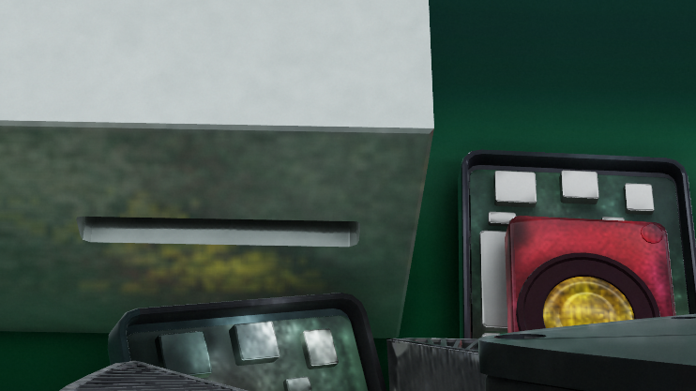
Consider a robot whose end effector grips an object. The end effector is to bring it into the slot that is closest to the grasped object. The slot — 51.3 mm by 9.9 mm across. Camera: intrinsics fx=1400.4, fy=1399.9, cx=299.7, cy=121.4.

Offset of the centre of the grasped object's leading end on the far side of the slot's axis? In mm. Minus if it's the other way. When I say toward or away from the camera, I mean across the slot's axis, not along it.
9.8
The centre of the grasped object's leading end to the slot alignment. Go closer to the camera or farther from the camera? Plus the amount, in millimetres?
closer, 9.8 mm
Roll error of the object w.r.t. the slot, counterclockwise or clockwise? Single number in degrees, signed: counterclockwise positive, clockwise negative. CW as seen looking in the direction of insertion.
-22.5
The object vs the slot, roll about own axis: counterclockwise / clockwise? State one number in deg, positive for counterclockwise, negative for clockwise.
-22.5
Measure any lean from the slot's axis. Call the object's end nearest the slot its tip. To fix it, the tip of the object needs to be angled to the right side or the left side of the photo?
It needs to be angled to the right side.
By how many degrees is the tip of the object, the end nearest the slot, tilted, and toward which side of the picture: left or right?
14.5° to the left
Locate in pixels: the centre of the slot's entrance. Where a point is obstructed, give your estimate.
x=219, y=231
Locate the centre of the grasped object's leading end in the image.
x=235, y=307
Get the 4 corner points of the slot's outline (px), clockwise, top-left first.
x=75, y=216, x=360, y=221, x=358, y=247, x=81, y=241
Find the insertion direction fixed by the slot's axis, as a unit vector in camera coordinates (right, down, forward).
[0.02, -0.84, 0.54]
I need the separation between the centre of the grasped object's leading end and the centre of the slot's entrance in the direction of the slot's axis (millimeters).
10.3 mm
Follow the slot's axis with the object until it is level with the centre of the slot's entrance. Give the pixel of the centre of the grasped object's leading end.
x=237, y=257
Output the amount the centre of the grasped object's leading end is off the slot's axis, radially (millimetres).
10.4 mm
